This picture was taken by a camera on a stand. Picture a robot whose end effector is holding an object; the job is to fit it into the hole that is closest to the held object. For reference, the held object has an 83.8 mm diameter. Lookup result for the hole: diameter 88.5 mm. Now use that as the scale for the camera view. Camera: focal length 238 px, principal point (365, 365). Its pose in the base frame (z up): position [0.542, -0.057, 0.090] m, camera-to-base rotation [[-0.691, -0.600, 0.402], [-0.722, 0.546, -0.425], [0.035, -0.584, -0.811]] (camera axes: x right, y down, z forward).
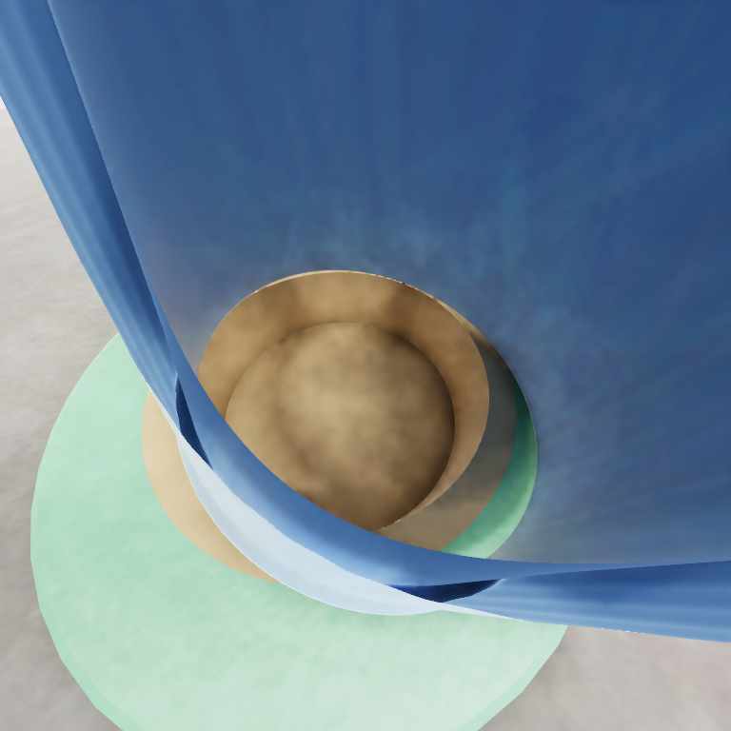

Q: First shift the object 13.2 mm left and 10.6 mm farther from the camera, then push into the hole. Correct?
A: Not yet. Tilt the object's tail end 13° left, pivoting on its bottom. Then make that move, and push it straight in.
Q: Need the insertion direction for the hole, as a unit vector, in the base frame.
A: [0.00, 0.00, -1.00]
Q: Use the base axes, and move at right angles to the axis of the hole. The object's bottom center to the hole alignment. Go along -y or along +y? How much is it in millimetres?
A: +y, 2.0 mm
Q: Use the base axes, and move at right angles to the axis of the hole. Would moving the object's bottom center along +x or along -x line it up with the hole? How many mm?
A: +x, 16.8 mm
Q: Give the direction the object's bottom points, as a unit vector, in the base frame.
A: [0.14, 0.18, -0.97]
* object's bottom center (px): (387, 368)
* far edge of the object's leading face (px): (381, 272)
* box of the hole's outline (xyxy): [175, 272, 489, 537]
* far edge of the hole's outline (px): (347, 272)
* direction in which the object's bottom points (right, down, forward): [-0.26, 0.58, 0.77]
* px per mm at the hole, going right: 3.3
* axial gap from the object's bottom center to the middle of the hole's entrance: 10.0 mm
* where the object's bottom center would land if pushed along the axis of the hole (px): (383, 389)
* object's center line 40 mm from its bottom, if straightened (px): (427, 156)
